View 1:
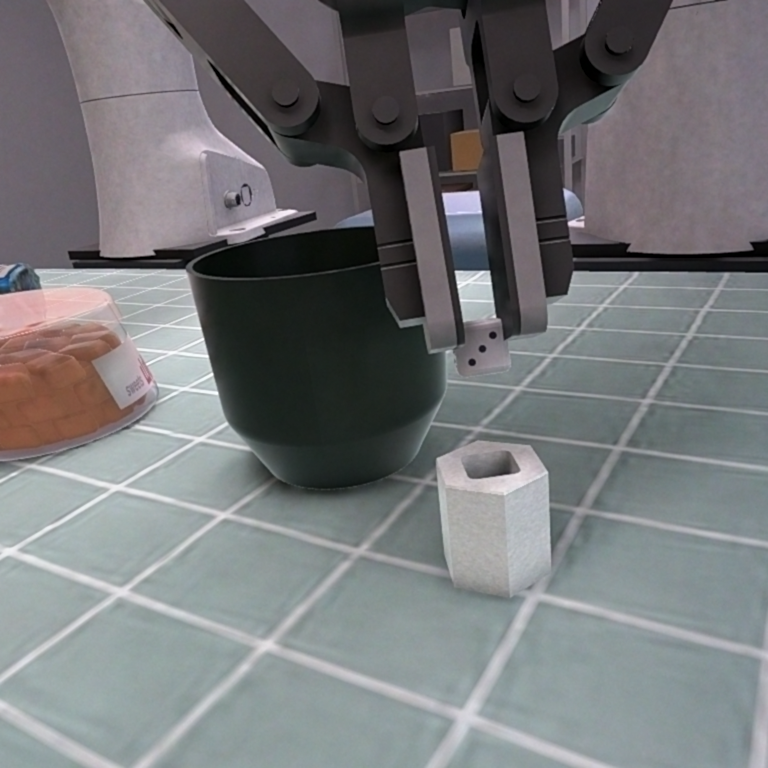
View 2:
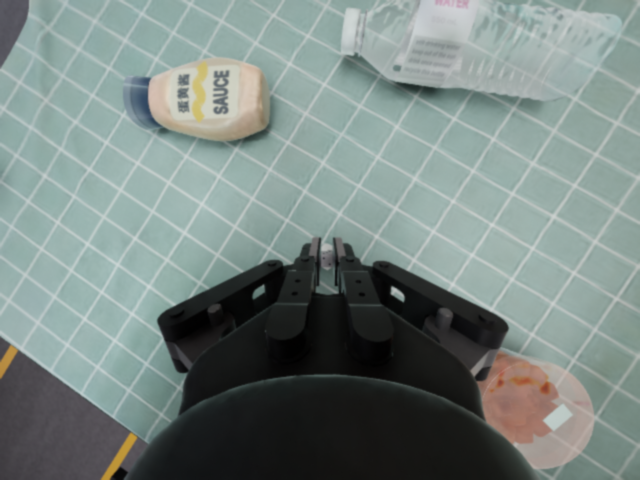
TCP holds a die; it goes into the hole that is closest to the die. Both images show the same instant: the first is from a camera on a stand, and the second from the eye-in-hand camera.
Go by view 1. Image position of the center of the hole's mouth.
[489, 464]
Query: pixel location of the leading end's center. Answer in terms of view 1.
[483, 372]
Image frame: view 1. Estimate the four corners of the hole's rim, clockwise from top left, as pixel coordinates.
[459, 456], [509, 449], [522, 472], [469, 480]
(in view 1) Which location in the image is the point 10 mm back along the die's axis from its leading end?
[477, 327]
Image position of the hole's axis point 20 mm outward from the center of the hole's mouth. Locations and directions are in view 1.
[484, 383]
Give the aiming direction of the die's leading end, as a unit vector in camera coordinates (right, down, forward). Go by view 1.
[0.15, 0.98, 0.12]
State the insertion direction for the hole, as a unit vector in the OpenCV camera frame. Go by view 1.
[0.11, 0.93, 0.35]
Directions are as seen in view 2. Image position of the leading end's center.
[326, 256]
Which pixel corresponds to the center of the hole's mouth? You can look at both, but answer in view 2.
[327, 256]
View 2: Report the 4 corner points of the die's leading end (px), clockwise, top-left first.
[320, 250], [333, 250], [332, 263], [320, 262]
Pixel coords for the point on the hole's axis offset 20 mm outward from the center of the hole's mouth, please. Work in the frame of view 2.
[326, 258]
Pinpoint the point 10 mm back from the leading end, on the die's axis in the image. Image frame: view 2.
[326, 260]
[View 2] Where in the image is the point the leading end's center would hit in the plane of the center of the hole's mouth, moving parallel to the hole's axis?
[327, 255]
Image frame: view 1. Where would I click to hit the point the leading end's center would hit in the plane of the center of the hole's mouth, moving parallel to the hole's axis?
[489, 467]
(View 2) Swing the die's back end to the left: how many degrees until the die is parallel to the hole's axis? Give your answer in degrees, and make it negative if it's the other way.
2
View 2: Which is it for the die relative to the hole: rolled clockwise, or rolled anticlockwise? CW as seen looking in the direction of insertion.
clockwise
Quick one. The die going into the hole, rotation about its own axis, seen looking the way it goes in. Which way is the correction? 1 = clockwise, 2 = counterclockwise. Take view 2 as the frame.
2
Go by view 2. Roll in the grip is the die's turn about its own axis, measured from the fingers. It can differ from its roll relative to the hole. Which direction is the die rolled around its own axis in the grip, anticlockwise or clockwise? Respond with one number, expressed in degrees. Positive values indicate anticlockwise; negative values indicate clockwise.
-1
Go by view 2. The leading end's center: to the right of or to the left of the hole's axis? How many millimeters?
0.4 mm right
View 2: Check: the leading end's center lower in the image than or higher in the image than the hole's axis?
higher
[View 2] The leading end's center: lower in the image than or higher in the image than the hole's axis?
higher
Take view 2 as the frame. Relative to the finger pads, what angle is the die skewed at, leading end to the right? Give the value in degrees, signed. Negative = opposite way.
0
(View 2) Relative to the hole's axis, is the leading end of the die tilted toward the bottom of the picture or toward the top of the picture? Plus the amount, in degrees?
14° up
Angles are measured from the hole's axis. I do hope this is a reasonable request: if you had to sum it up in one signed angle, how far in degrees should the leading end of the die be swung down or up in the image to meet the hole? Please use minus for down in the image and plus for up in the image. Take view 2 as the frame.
-14°
